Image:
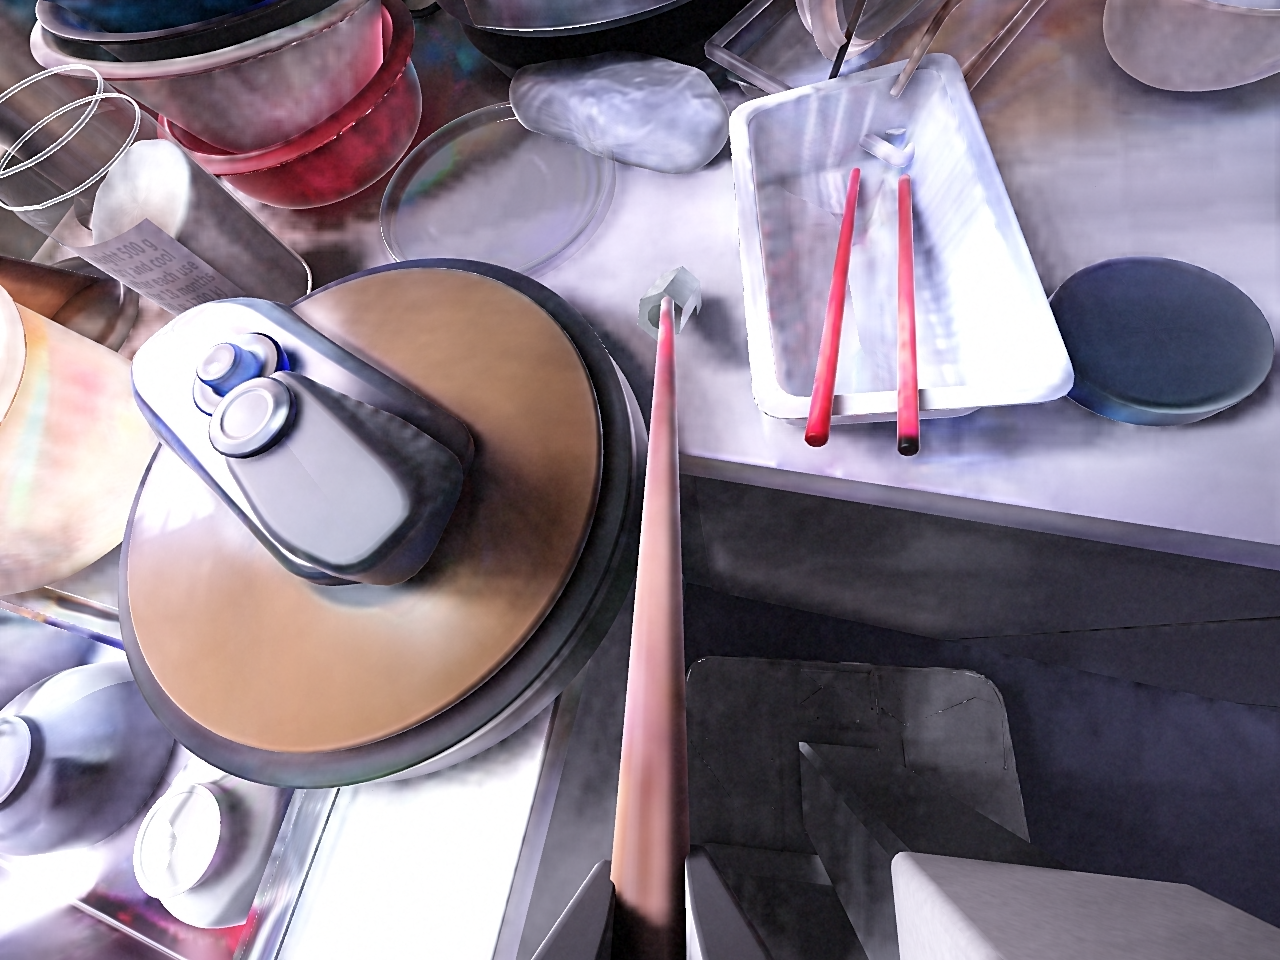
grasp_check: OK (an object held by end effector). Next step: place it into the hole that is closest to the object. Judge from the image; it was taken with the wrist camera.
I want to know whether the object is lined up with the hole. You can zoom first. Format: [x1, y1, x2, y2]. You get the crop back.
[610, 250, 710, 350]
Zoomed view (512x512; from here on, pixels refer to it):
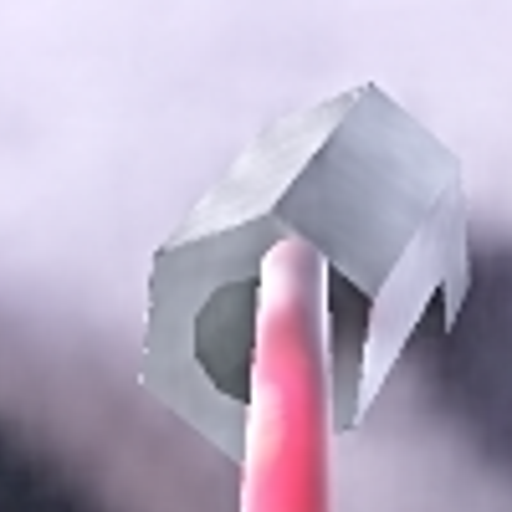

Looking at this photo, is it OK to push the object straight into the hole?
Not yet. Tilt the object's rear end 12.5 degrees left, pivoting on its leading end. Move the object 4 mm left and 8 mm down in the image. Then push it straight in.
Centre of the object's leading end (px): [294, 267]
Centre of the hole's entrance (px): [254, 343]
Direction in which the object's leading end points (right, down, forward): [0.05, -0.62, 0.78]
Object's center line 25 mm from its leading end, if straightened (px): [231, 355]
